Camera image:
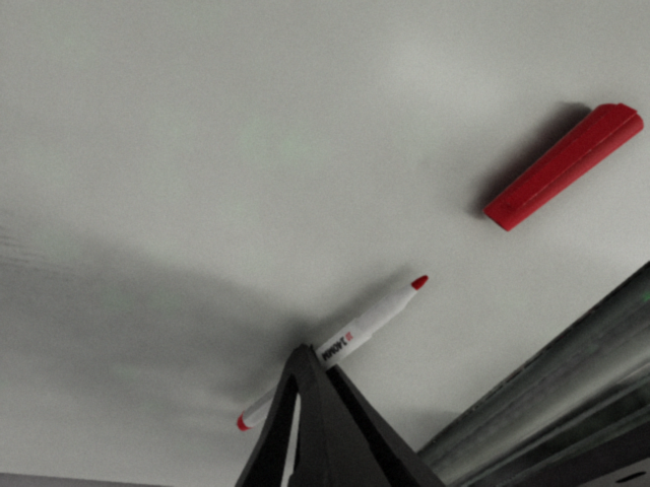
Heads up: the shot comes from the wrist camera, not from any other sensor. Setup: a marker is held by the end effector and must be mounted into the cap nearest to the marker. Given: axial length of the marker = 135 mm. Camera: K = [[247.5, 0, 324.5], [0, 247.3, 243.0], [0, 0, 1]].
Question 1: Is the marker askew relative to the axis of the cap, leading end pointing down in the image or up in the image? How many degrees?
1 degree down
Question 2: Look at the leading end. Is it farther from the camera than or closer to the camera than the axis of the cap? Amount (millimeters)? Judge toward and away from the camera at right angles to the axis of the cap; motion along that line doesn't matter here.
Hard to tell from this view: somewhere between 11.0 mm closer and 16.0 mm farther. A closer look or another angle would help.
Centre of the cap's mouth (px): (494, 221)
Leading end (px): (427, 276)
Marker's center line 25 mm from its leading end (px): (380, 313)
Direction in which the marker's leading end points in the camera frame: [0.64, -0.68, -0.37]
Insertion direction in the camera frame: [0.59, -0.69, -0.41]
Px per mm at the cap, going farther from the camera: 0.2
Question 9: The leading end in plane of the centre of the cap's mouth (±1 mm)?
No
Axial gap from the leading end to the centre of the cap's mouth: 29.2 mm
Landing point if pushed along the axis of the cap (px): (494, 220)
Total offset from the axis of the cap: 3.8 mm
